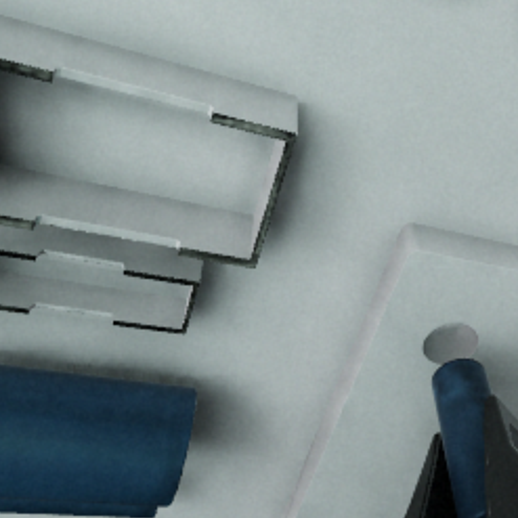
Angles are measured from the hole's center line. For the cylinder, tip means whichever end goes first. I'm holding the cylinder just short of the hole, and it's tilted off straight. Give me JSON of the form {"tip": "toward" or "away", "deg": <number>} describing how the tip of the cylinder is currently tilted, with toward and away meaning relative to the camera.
{"tip": "away", "deg": 2.3}
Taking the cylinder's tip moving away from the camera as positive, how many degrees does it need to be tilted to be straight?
-2.3°
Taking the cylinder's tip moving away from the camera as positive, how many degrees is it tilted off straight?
2.3°
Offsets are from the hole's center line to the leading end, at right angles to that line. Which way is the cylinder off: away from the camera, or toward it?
toward
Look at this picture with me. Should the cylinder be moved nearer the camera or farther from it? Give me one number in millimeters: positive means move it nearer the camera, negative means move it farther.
-2 mm
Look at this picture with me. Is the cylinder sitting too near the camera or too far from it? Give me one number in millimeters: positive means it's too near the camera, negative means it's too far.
+2 mm
